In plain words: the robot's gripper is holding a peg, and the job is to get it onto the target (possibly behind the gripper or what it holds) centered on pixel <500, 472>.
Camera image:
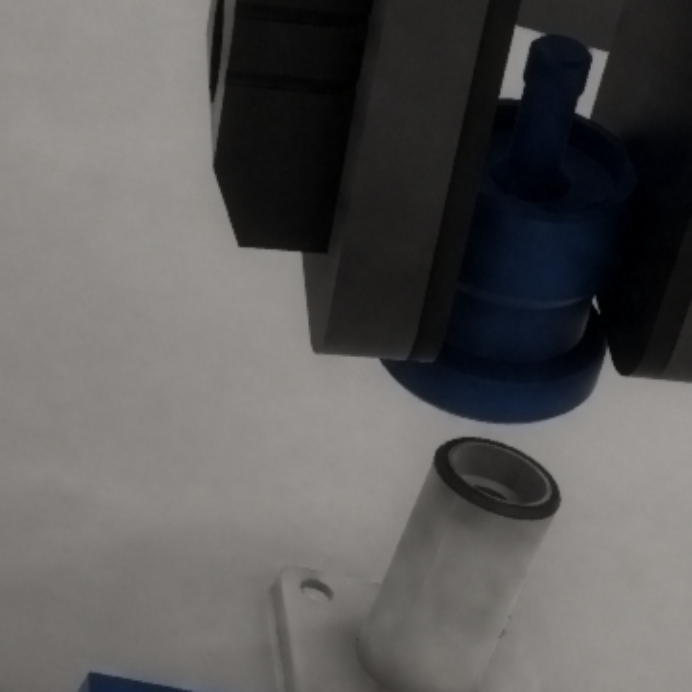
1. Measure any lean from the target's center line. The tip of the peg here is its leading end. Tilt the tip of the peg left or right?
Left

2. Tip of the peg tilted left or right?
Right

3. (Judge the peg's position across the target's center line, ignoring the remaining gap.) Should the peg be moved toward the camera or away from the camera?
toward the camera

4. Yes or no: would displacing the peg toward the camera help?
Yes

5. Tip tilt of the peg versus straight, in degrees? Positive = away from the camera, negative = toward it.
+11°

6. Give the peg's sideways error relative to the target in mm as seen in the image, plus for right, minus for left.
-3.7 mm
